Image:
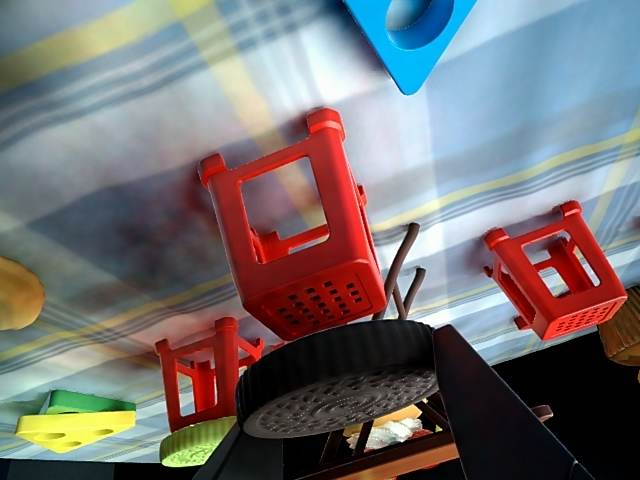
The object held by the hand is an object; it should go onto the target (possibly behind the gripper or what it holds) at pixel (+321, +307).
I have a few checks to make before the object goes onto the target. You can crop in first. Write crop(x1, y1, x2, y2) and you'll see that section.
crop(160, 160, 480, 480)
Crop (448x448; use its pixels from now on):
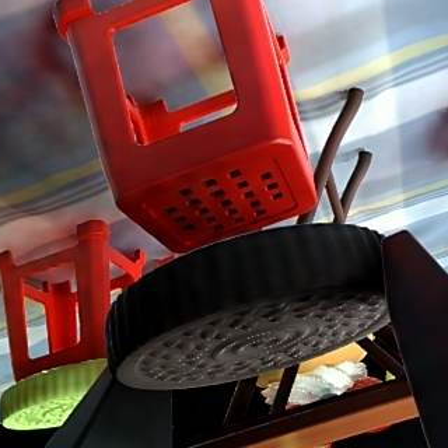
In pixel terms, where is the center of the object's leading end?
[251, 289]
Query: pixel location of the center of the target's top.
[226, 206]
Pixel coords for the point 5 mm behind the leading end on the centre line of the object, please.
[259, 321]
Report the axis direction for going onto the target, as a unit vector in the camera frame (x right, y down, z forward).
[-0.22, -0.78, 0.58]
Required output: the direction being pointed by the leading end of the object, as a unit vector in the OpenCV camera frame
[-0.22, -0.78, 0.59]
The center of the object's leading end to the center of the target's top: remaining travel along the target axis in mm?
12.3 mm
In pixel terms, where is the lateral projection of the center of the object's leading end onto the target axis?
[244, 279]
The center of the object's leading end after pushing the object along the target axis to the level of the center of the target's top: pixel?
[232, 218]
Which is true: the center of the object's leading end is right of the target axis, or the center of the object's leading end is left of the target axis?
right
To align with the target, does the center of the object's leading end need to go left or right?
left
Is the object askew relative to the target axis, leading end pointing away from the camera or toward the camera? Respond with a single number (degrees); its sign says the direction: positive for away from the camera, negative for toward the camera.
1
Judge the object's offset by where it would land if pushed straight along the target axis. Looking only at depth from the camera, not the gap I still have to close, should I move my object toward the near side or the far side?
Toward the near side.
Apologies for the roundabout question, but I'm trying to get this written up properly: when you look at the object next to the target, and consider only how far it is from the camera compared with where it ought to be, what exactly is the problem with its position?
It's too far from the camera
